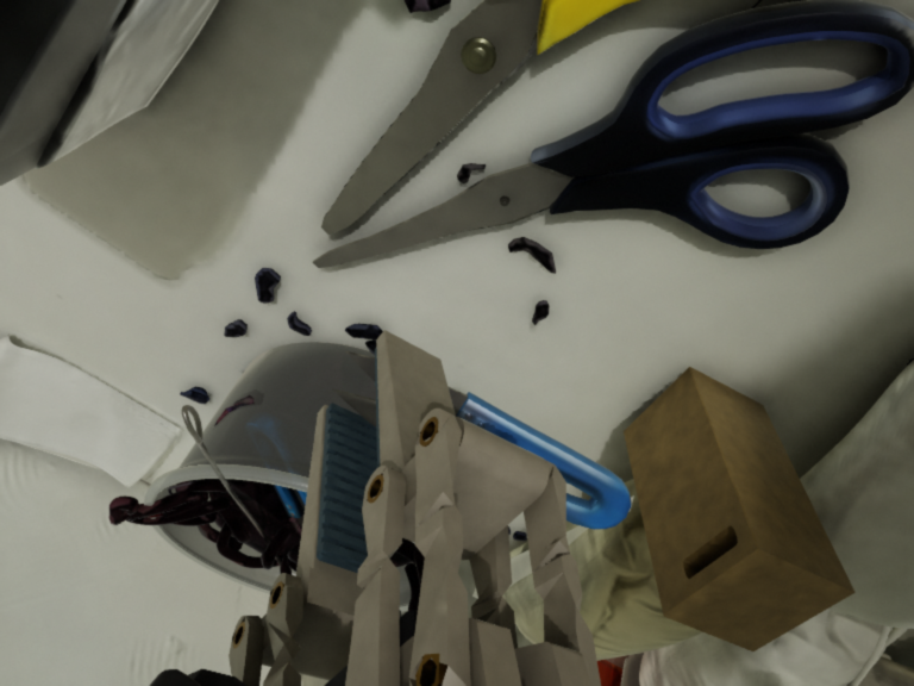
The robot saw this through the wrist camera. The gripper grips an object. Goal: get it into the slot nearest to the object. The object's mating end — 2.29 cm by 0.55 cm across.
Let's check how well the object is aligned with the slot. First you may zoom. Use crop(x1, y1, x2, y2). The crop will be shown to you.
crop(520, 440, 760, 680)
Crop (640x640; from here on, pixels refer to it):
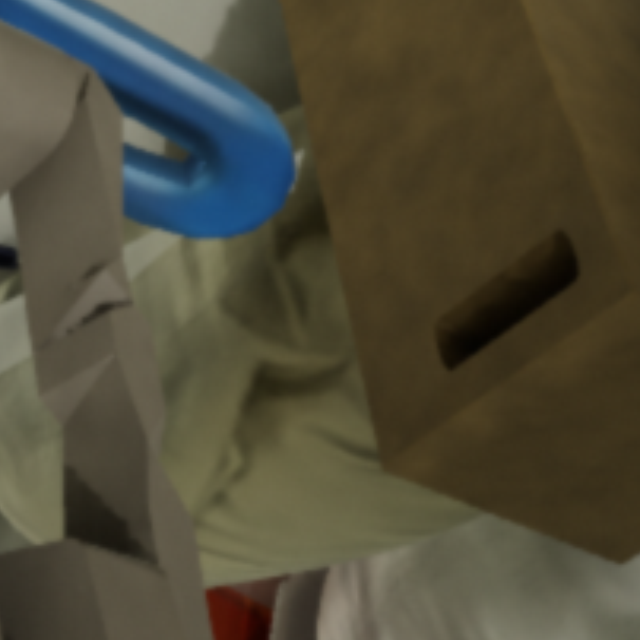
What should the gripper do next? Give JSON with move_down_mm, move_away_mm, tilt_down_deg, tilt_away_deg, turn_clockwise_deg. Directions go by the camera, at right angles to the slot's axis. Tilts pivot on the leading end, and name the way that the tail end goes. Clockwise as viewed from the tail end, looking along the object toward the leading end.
{"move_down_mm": 0.3, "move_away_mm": -3.0, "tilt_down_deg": 4, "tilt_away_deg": -2, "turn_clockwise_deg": 11}
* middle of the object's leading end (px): [277, 200]
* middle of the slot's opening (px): [504, 301]
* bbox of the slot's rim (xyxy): [431, 224, 583, 375]
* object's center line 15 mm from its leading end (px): [181, 149]
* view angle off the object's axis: 58 degrees
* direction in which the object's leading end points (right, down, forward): [0.85, 0.47, 0.21]
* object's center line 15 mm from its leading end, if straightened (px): [180, 157]
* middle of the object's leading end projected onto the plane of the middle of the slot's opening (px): [489, 292]
